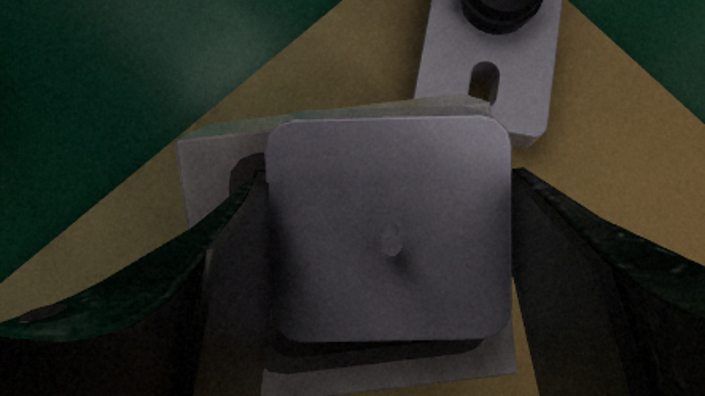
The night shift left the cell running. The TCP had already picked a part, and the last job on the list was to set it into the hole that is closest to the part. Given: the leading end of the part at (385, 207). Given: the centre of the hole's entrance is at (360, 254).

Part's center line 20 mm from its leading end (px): (389, 230)
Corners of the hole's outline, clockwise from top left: (243, 171), (453, 145), (474, 336), (270, 360)
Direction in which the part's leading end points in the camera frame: [0.02, -0.10, 0.99]
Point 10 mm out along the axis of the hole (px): (361, 267)
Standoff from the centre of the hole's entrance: 4.7 mm
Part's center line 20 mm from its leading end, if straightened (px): (391, 229)
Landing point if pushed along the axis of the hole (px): (384, 203)
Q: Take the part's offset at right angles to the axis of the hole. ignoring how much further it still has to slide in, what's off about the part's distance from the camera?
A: it's too close
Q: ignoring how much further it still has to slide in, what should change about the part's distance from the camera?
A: make it farther
